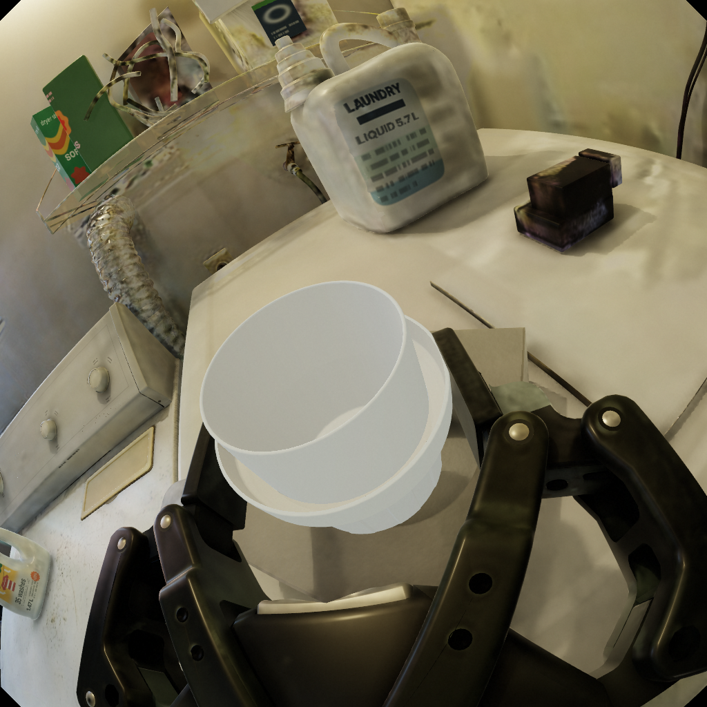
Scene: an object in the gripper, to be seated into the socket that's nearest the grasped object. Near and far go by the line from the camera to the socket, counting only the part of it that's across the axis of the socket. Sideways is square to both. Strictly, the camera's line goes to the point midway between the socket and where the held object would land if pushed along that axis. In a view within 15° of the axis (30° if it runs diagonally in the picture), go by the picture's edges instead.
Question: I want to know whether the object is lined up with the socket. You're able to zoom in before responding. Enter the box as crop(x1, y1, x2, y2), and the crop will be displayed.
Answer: crop(210, 297, 620, 707)
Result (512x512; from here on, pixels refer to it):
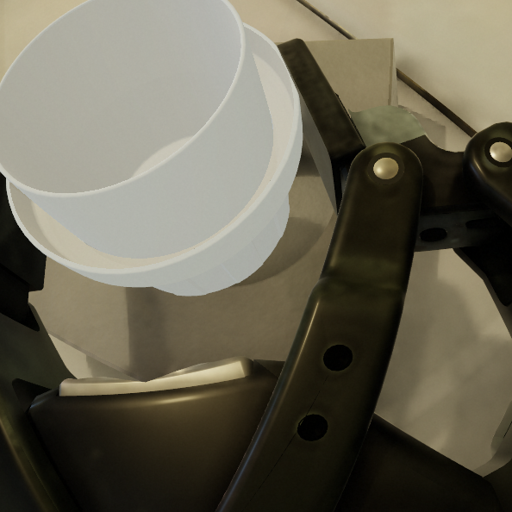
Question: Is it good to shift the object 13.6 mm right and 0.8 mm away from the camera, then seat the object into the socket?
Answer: No. Tilt the object's top 4 degrees left and 4 degrees away from the camera, pivoting on its lower end. Then make that move, and guide it straight in.
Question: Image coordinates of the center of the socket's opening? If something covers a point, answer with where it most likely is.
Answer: (235, 186)
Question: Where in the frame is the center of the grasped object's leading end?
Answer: (197, 207)
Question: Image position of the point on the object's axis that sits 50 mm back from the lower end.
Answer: (132, 112)
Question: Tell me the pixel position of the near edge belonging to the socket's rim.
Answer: (300, 259)
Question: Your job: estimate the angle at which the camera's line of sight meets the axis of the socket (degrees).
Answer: 34 degrees
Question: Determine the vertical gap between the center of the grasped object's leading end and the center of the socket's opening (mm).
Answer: 5.5 mm
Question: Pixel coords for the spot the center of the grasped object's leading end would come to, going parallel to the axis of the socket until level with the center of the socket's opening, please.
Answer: (204, 214)
